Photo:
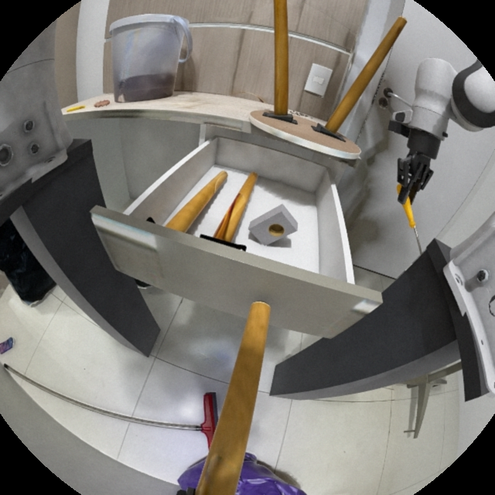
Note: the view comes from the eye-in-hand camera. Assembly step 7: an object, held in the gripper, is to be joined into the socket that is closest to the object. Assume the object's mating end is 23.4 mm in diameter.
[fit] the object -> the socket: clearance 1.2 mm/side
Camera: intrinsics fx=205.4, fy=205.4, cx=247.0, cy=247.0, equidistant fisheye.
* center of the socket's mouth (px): (276, 230)
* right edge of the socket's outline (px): (283, 231)
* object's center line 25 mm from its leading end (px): (257, 321)
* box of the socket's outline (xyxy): [268, 224, 283, 236]
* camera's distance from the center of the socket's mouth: 34.9 cm
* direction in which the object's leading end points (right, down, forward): [0.19, -0.63, 0.75]
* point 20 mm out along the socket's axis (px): (274, 238)
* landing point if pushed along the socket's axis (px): (277, 224)

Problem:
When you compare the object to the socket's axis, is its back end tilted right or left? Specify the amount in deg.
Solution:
1° right

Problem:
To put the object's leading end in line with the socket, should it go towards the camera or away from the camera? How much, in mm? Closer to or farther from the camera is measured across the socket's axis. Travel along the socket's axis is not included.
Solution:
Can't tell exactly from this view: probably between 11.0 mm away and 20.0 mm away. I'd look again from closer, or from another side.

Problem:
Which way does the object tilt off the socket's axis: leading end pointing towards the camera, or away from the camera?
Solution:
away
